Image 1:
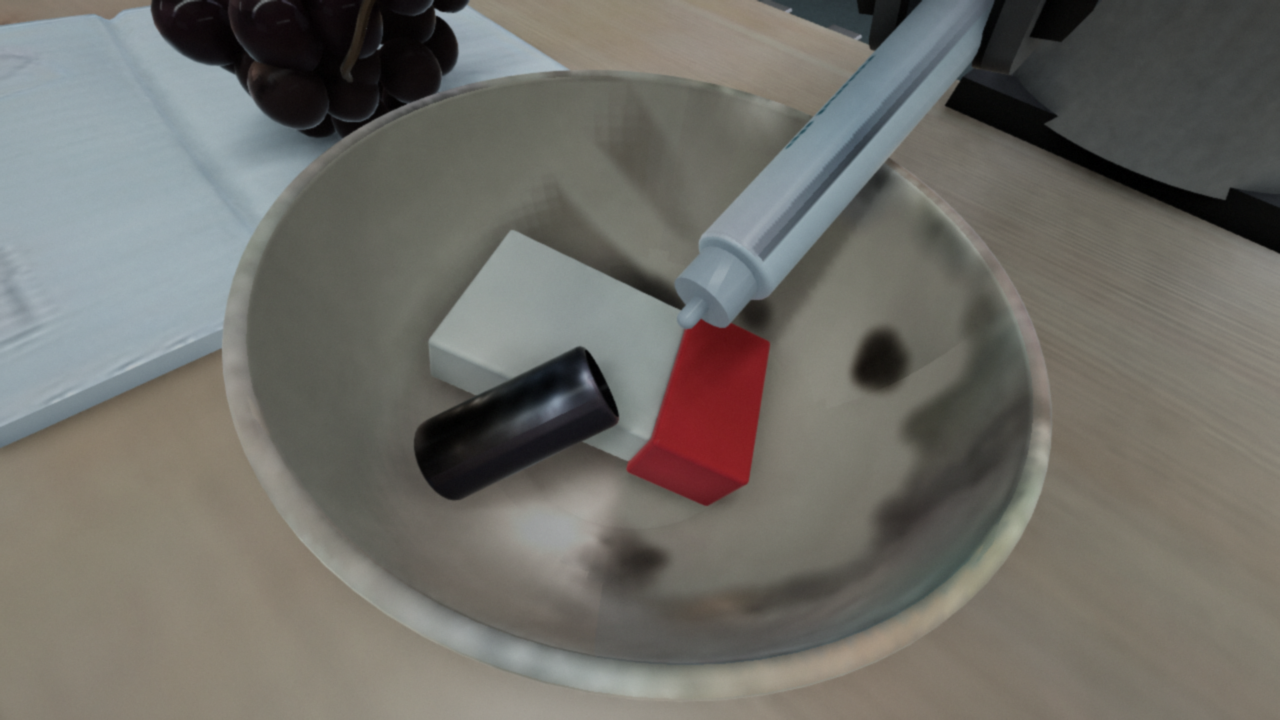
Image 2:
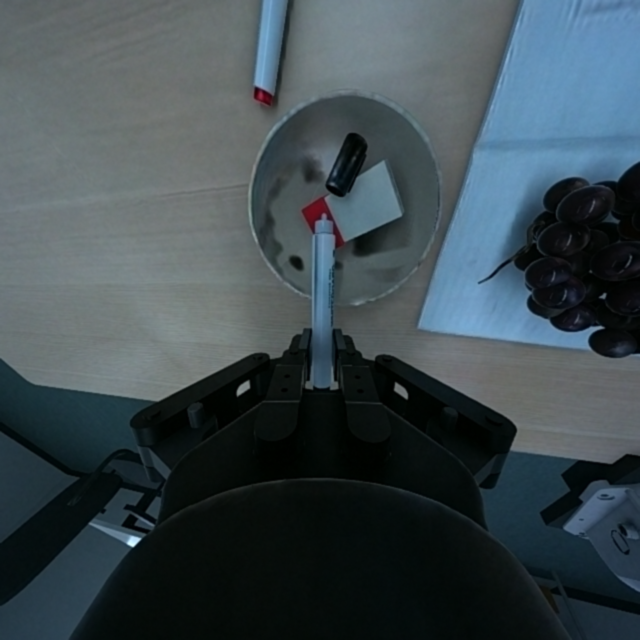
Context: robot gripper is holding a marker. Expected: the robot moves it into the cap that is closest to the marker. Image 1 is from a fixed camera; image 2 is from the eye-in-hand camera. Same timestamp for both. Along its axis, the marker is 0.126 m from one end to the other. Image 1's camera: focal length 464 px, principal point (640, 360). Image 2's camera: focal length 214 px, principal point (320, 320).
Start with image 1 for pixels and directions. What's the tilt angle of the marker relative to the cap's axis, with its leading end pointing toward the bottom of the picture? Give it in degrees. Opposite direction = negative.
21

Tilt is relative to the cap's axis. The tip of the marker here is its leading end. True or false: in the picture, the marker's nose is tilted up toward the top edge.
False

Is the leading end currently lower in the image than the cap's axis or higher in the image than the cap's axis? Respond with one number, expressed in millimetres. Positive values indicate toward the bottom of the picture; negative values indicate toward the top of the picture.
-2.8

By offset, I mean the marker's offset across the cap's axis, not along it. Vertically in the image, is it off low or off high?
High

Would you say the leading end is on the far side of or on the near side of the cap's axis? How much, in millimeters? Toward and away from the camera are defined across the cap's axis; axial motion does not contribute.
4.1 mm to the near side

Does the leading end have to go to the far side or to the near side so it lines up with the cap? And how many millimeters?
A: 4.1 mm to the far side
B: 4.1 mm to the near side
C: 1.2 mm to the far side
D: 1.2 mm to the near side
A

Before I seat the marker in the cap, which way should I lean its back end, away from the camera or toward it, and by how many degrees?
Toward the camera, by 14 degrees.

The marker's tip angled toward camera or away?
toward
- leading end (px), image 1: (680, 326)
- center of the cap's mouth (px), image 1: (601, 383)
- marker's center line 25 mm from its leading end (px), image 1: (774, 221)
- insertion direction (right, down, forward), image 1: [-0.90, 0.44, 0.03]
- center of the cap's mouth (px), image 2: (334, 191)
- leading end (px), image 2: (324, 213)
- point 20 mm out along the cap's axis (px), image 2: (321, 221)
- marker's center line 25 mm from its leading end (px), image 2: (323, 253)
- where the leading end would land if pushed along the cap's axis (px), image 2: (335, 188)
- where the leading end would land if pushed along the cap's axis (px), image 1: (591, 369)

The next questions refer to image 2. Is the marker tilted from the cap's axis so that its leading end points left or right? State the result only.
left

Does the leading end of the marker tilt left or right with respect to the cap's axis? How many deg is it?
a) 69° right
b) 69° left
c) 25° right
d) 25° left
d
